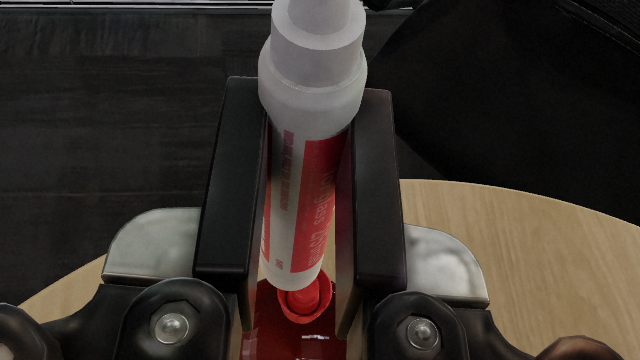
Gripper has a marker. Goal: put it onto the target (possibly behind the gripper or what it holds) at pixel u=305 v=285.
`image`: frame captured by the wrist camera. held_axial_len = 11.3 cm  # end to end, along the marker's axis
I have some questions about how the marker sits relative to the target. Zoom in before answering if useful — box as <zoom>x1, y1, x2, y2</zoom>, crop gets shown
<zoom>240, 230, 340, 330</zoom>
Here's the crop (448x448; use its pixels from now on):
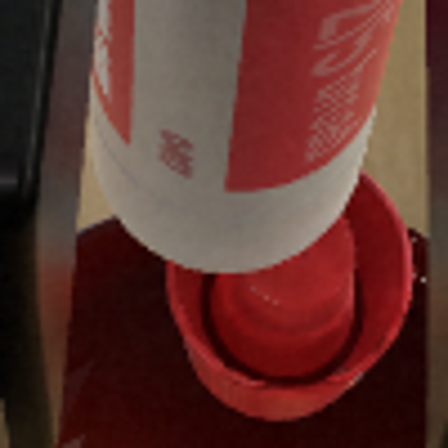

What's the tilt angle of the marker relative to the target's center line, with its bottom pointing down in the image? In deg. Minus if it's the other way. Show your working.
Bottom at (227, 146)
20 mm back along its center line: (239, 34)
If it were straight, that would be at (235, 49)
The difference has a component of 15.4 px up in the image
At about 15.86 px/mm, that's 15.4 / 15.86 = 1.0 mm
Its tail end leans asin(1.0 / 20) = 3° that way, so its bottom points down in the image
=> 3

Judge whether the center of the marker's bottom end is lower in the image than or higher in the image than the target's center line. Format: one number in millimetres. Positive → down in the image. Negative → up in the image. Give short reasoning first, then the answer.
Bottom at (227, 146), target at (294, 250)
Gap along the axis ≈ 15.5 mm
Pushed straight on, it lands at (221, 206)
Its miss has a component of 42.3 px up in the image
Scale that way ≈ 13.43 px/mm
Offset = 42.3 / 13.43 = 3.1 mm
=> -3.1

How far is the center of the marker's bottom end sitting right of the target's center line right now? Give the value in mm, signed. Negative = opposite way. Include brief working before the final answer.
Bottom at (227, 146), target at (294, 250)
Gap along the axis ≈ 15.5 mm
Pushed straight on, it lands at (221, 206)
Its miss has a component of 73.5 px left
Scale that way ≈ 13.63 px/mm
Offset = 73.5 / 13.63 = 5.4 mm
=> -5.4
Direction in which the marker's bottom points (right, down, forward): [-0.09, 0.47, 0.88]
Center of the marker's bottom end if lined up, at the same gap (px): (306, 193)
